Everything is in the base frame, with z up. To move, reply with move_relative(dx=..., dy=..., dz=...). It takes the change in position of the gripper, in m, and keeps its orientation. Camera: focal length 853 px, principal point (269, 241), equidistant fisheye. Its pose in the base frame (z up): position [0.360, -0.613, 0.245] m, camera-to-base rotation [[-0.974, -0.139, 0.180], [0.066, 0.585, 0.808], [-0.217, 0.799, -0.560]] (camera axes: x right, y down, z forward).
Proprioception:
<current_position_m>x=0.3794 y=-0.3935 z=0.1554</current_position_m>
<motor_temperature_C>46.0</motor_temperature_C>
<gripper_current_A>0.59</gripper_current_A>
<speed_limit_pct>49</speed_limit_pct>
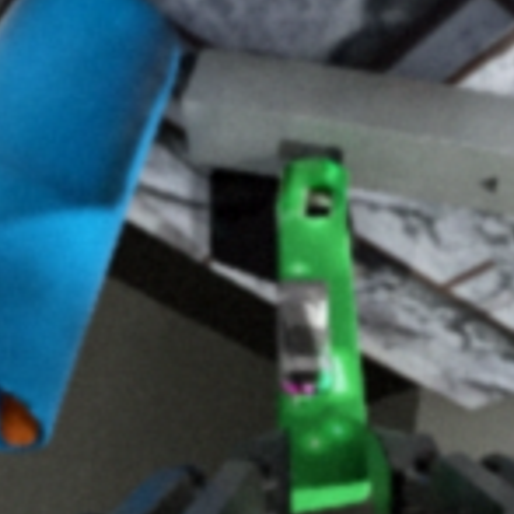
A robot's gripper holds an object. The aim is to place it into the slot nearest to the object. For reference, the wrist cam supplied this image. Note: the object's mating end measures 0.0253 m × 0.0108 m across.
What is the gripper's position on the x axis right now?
0.3794

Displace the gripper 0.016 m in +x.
move_relative(dx=0.0160, dy=0.0000, dz=0.0000)
